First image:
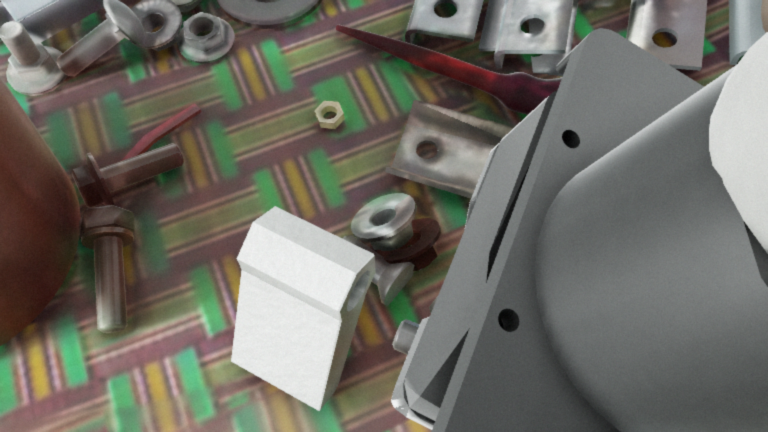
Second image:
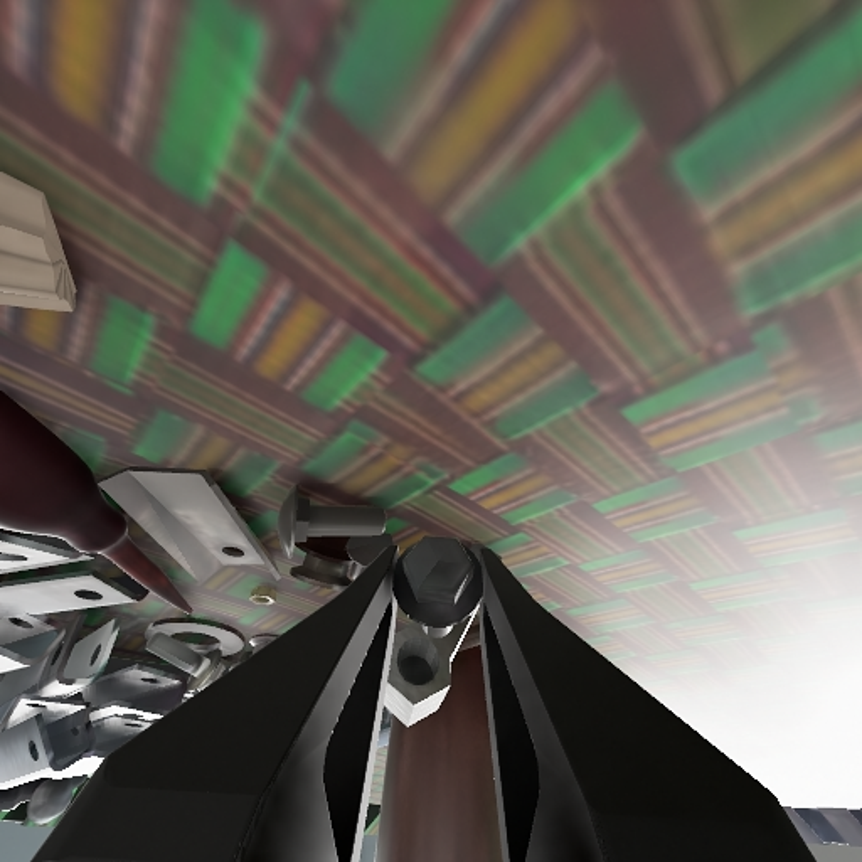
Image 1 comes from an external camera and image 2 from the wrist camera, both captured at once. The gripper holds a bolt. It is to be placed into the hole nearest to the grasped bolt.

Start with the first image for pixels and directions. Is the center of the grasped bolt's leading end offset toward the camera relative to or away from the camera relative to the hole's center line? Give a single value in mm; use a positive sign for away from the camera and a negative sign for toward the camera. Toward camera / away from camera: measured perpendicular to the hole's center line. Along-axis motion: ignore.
+5.2
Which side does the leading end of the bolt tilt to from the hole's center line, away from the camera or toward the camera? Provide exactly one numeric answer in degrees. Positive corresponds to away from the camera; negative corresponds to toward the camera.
-5
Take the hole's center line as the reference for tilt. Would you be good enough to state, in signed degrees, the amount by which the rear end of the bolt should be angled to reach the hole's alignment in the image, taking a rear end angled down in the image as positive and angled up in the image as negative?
+4°
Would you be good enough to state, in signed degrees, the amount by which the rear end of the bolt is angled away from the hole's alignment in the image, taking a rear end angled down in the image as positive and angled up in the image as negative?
-4°
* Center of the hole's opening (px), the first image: (358, 290)
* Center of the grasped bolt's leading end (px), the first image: (397, 332)
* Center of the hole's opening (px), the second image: (418, 660)
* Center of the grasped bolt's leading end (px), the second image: (437, 621)
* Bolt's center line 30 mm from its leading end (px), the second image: (438, 573)
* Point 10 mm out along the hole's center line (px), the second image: (420, 650)
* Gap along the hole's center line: 16.1 mm
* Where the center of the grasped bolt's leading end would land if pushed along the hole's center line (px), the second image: (432, 638)
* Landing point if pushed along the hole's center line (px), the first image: (353, 310)
